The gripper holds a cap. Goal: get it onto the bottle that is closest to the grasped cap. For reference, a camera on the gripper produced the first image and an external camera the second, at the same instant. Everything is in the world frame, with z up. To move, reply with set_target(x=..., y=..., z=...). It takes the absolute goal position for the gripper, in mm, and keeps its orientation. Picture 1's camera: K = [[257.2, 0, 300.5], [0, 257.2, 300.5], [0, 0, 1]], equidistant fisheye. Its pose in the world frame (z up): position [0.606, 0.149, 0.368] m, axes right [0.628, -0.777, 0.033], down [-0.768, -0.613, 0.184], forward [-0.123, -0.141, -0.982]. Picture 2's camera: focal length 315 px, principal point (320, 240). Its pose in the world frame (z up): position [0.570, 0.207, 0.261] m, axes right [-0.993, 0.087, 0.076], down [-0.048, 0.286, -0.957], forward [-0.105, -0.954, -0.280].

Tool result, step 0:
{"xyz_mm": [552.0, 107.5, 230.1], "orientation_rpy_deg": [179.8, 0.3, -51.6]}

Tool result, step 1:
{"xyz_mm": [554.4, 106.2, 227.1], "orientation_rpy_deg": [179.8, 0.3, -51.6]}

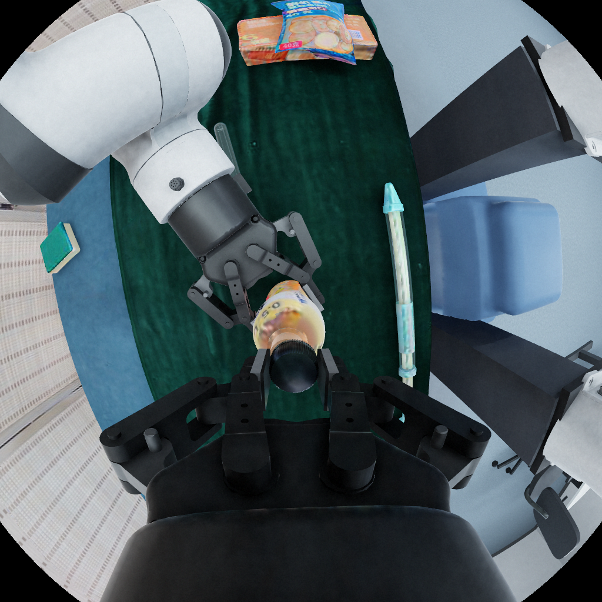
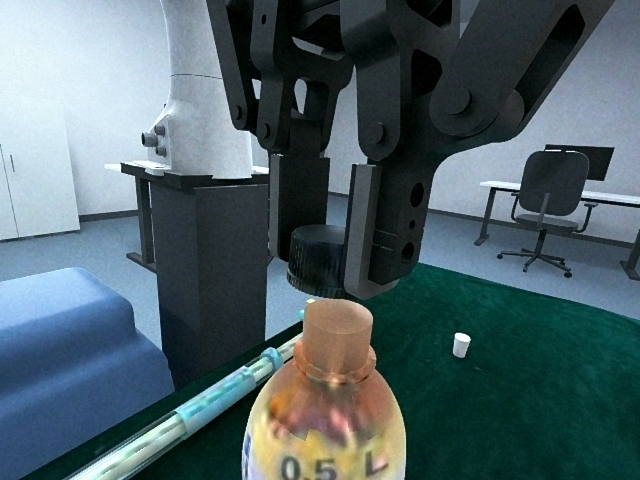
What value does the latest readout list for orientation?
[179.8, 0.3, -51.6]
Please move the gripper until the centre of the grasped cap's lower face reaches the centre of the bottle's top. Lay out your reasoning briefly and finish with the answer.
Now at [554.4, 106.2, 227.1]
Move by [-3.9, 1.9, -12.0]
x: 554.4 - 3.9 = 550.5
y: 106.2 + 1.9 = 108.1
z: 227.1 - 12.0 = 215.1
Answer: set_target(x=550.5, y=108.1, z=215.1)
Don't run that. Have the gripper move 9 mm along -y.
set_target(x=554.4, y=97.2, z=227.1)
